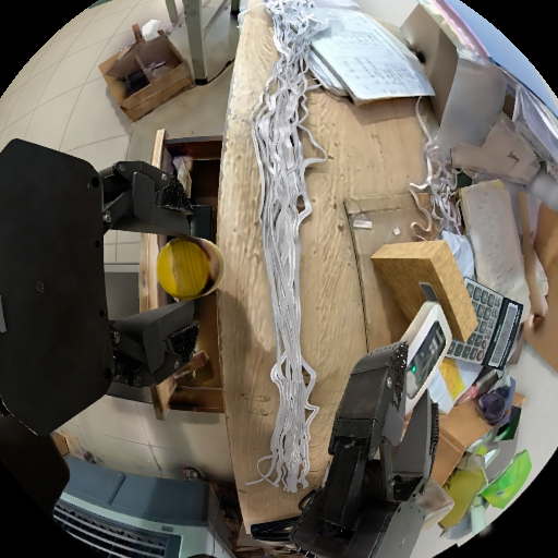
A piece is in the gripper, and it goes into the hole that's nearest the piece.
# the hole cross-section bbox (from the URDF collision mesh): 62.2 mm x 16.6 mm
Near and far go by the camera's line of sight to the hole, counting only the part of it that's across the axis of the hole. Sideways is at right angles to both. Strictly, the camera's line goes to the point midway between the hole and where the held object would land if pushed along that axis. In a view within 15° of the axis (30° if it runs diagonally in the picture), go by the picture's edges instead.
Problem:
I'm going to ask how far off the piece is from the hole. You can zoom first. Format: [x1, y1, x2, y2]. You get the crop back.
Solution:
[380, 240, 550, 410]
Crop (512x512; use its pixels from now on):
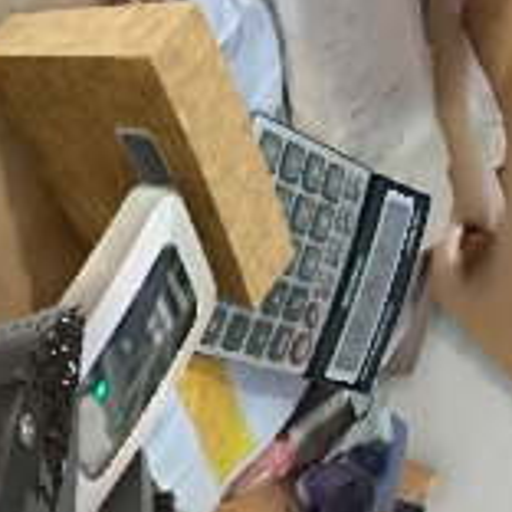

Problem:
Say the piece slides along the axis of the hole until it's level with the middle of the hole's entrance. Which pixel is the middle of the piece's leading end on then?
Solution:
(190, 230)

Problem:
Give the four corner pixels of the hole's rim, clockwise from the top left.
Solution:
(117, 132), (152, 137), (211, 273), (180, 262)

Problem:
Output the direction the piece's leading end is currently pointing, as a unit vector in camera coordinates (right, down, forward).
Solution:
[0.70, -0.66, 0.27]

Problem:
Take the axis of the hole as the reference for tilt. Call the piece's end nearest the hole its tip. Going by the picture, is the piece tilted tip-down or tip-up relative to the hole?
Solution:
tip-up

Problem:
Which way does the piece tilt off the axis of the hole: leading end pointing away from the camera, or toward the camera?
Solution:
Away

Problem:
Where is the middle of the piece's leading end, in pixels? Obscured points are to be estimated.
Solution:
(184, 238)

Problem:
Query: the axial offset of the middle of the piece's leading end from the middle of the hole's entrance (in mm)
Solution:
3.9

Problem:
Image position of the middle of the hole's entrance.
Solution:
(168, 205)

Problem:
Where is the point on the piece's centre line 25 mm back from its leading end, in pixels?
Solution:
(152, 296)

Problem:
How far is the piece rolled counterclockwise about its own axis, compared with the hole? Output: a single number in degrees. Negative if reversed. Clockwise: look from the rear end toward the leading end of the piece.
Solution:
-2

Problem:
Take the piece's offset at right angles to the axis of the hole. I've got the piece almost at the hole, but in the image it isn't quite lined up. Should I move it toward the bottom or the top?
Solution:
top

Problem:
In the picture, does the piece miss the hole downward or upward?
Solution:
It misses downward in the picture.
